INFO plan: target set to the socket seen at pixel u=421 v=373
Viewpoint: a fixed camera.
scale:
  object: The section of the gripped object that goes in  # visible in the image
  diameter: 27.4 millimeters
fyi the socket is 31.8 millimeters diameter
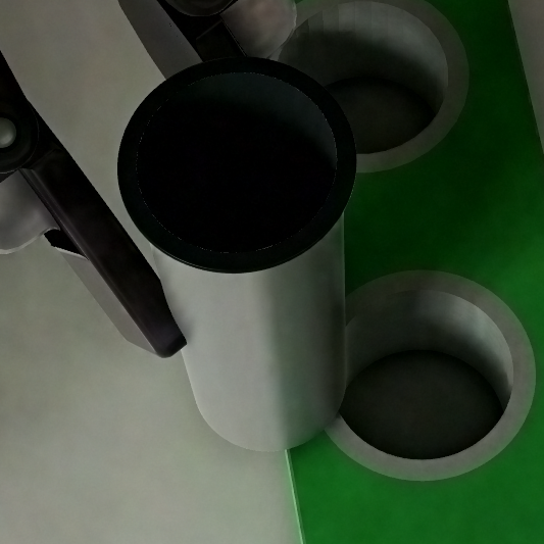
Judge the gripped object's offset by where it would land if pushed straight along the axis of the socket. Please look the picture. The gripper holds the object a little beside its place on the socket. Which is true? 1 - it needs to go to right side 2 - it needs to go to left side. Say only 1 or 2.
1

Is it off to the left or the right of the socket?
left
